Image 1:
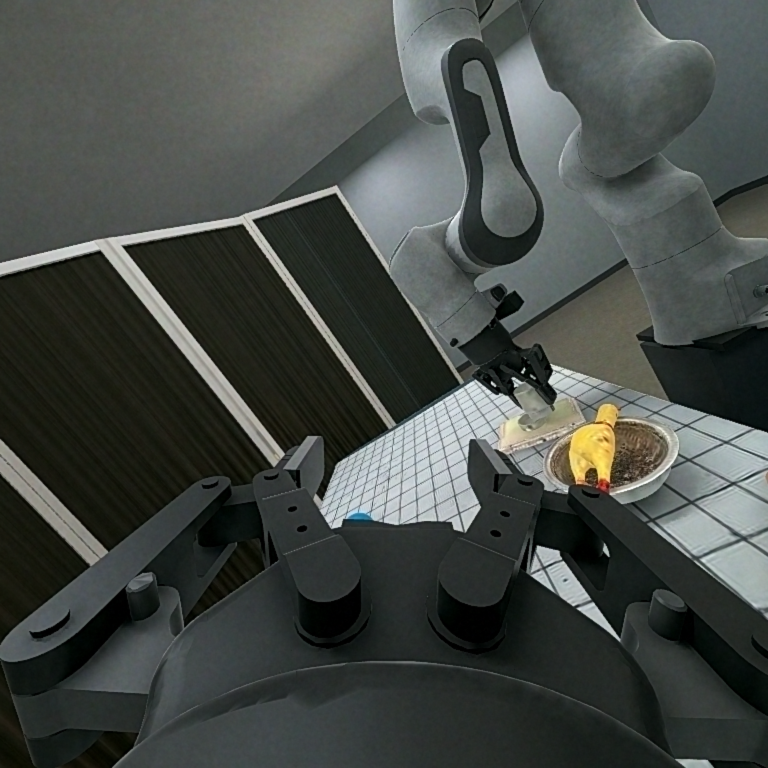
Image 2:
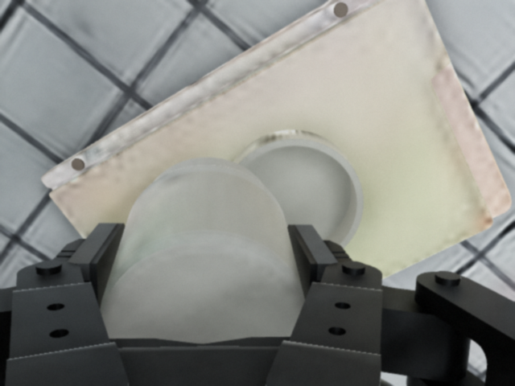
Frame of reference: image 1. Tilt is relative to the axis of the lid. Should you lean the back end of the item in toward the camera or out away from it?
toward
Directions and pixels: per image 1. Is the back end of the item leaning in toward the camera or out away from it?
away
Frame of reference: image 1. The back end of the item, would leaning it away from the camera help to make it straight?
No
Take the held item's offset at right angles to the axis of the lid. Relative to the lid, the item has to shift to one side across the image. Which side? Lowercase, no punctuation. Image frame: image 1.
left
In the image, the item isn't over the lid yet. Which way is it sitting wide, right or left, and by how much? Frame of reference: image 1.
Right, 21.5 mm
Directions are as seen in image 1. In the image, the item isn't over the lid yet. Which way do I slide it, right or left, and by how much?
Left, 21.5 mm
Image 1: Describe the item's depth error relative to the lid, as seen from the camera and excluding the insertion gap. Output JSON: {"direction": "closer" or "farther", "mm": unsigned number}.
{"direction": "closer", "mm": 17.2}
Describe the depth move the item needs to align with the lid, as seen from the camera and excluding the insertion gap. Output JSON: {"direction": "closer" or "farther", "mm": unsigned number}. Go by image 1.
{"direction": "farther", "mm": 17.2}
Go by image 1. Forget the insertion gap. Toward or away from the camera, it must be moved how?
Away from the camera
